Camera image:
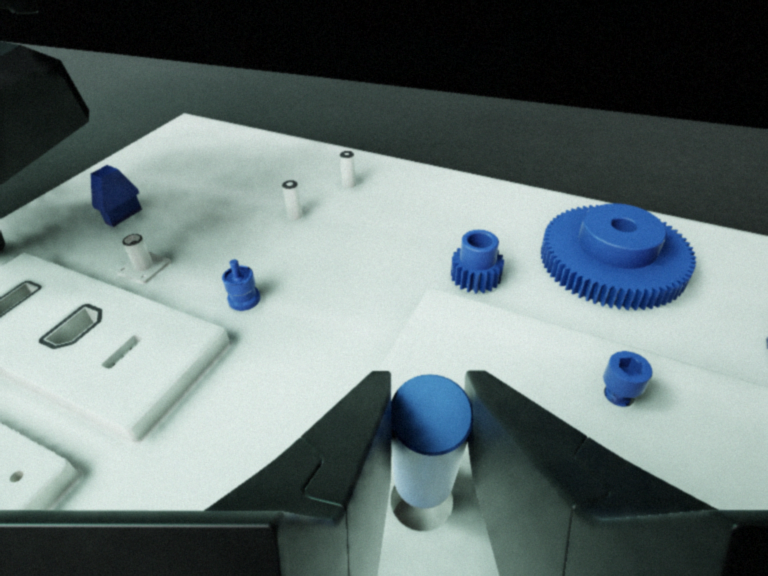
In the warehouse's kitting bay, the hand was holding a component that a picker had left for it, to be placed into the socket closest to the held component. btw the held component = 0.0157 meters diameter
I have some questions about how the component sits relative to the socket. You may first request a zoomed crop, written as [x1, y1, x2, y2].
[270, 256, 590, 576]
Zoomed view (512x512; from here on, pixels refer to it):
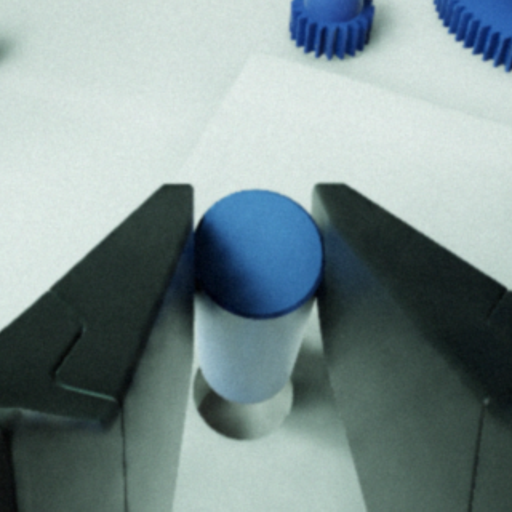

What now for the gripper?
Tilt the component's tail end 14° further from the camera, pivoting on its lower end. Shift the component 2 mm nearer to the camera. Then push it straight in.

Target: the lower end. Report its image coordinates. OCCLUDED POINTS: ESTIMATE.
(246, 354)

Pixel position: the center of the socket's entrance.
(242, 389)

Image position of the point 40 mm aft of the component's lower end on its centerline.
(255, 275)

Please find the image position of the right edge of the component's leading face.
(294, 358)

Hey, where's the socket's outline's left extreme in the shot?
(193, 385)

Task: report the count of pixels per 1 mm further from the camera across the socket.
5.7

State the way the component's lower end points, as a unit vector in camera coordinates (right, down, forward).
[0.03, 0.55, 0.83]

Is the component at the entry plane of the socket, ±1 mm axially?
No

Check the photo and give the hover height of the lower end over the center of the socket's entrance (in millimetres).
9 mm

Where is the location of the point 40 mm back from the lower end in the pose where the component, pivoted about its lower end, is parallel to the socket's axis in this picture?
(252, 205)

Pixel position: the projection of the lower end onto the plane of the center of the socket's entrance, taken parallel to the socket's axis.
(244, 380)
